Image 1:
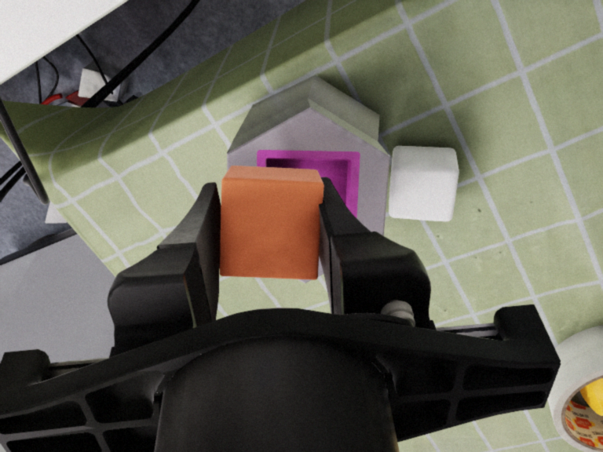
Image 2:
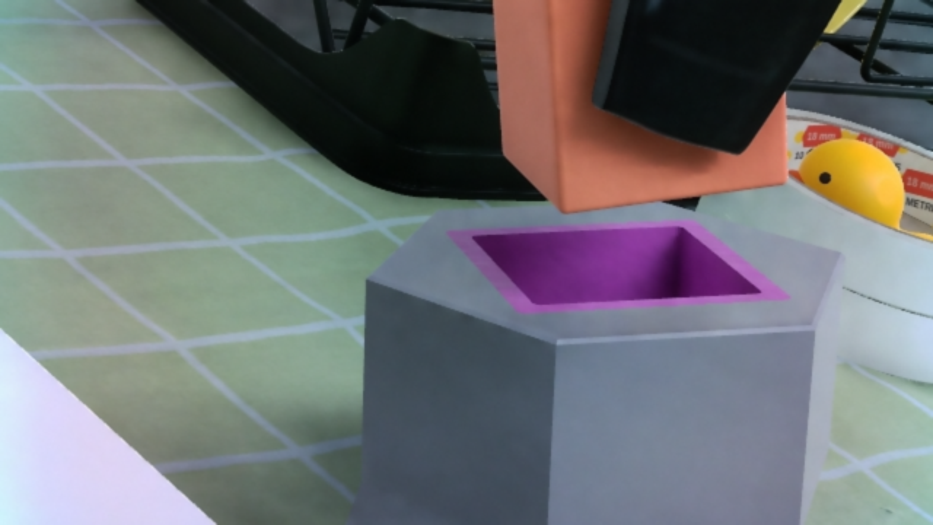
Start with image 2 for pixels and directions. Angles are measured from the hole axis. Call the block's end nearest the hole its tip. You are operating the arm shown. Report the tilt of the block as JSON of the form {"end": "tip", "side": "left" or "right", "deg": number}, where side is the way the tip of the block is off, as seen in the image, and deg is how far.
{"end": "tip", "side": "right", "deg": 6}
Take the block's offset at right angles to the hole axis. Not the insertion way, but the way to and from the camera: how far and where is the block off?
14.6 mm too close to the camera
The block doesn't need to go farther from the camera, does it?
Yes, it does.
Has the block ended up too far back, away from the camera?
No
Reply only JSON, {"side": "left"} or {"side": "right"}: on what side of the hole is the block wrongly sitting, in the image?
{"side": "right"}
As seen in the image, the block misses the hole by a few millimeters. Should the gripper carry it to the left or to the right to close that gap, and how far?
To the left, 3.7 mm
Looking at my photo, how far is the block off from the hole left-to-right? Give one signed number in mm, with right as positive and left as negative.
+3.7 mm
